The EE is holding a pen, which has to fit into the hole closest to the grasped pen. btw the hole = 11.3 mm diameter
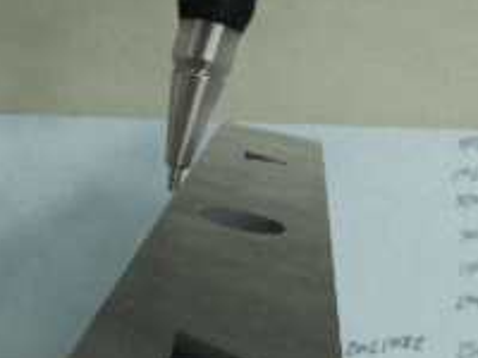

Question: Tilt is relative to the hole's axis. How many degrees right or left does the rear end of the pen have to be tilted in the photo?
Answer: 2° left.
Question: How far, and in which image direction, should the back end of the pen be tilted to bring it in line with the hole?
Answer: 2° to the left
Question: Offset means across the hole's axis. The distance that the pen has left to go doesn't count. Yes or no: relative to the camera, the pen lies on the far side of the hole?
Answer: Yes
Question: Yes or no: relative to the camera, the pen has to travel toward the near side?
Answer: Yes
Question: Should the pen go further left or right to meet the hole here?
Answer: right
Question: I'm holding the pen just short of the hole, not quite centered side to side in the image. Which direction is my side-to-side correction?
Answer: Rightward.
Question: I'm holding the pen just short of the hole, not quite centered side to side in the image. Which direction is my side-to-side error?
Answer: Leftward.
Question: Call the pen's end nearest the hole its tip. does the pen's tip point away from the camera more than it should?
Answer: no
